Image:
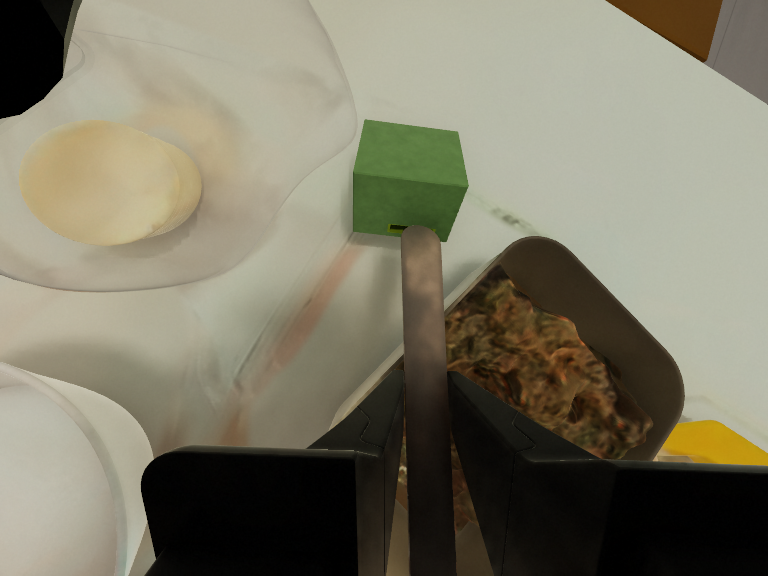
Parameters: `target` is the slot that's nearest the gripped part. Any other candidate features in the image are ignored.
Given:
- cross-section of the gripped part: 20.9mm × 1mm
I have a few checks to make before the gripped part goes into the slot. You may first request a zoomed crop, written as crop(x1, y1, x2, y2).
crop(300, 130, 530, 360)
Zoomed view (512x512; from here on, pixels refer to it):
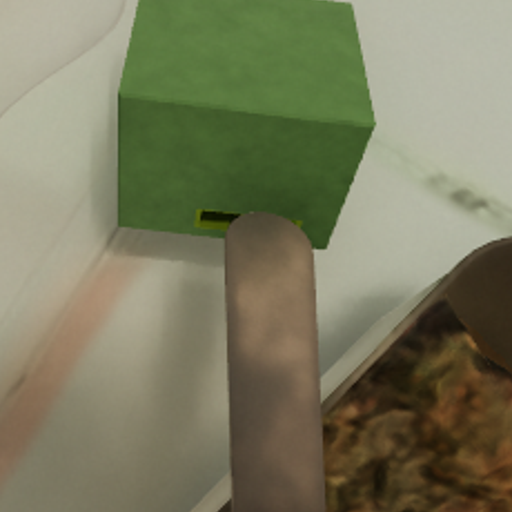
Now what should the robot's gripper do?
Turn the gripped part 5° counterclockwise, as seen from its back end. Move the gripped part 5.2 mm left and 15.4 mm to the far side. Then guide it straight in.
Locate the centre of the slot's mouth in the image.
(247, 224)
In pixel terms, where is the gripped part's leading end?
(268, 213)
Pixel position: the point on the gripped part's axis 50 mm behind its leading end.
(274, 398)
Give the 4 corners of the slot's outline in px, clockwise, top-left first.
(201, 210), (297, 221), (292, 237), (198, 226)
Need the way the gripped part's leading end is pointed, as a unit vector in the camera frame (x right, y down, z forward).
[0.05, -0.83, 0.55]
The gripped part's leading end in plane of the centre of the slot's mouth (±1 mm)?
No
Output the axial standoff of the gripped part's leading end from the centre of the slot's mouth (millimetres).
13.5 mm
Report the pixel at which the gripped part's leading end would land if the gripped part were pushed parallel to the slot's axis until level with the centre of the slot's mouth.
(267, 177)
